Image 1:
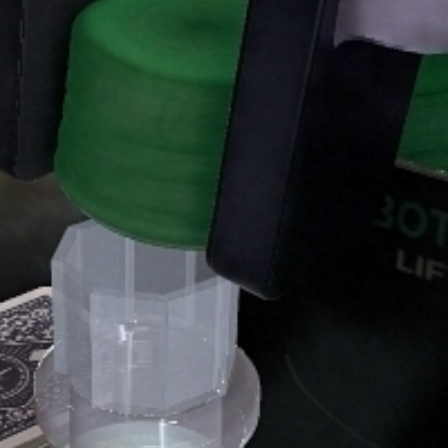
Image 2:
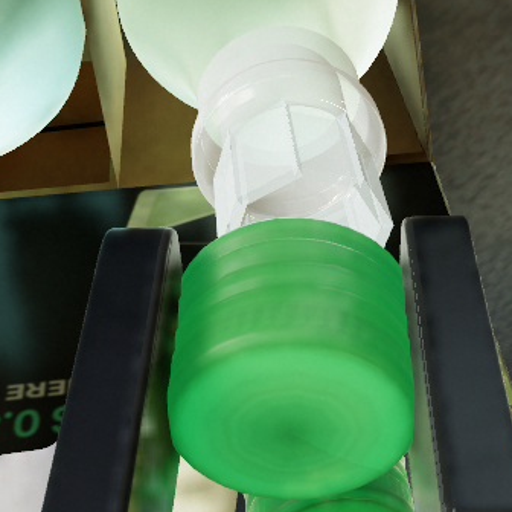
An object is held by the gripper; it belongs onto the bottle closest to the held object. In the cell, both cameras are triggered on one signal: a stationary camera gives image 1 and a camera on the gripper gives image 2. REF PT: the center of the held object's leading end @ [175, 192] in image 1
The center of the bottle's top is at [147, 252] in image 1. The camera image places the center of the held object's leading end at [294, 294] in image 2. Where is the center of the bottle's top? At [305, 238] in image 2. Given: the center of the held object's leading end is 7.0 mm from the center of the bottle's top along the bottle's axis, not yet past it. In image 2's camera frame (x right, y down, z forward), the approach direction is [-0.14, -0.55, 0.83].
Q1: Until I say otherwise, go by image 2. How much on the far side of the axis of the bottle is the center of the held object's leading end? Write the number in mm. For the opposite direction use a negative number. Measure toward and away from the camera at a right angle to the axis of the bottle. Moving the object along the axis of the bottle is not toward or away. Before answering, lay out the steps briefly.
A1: Image 2: leading end at [294, 294], bottle at [305, 238]
Image 1: leading end at [175, 192], bottle at [147, 252]
Let g be the gap along the axis, d the offset away from image 2's camera, and s the offset to the right in image 2
s ≈ -2.4 mm
In image 2 it looks 5.8 mm out along the axis: 0.64 g + 0.77 d + 0.01 s = 5.8
In image 1 it looks 6.2 mm out along the axis: 0.87 g + 0.43 d + 0.26 s = 6.2
Solving: g = 7.0 mm, d = 1.8 mm
Answer: 1.8

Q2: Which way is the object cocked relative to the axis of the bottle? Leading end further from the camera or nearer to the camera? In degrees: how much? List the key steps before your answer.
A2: Leading end at [294, 294]
10 mm back along its center line: [293, 365]
If it were straight, that would be at [305, 361]
The difference has a component of 2.1 px further from the camera
At about 6.9 px/mm, that's 2.1 / 6.9 = 0.3 mm
Its back end leans asin(0.3 / 10) = 2° that way, so its leading end points nearer to the camera
Answer: Nearer, 2°
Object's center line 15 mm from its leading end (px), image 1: [197, 58]
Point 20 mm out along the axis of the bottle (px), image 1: [148, 76]
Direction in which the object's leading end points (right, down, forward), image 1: [-0.06, 0.84, 0.53]
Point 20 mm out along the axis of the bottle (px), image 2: [330, 367]
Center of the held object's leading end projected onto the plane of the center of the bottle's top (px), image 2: [287, 253]
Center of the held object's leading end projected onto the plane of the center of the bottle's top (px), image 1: [174, 251]
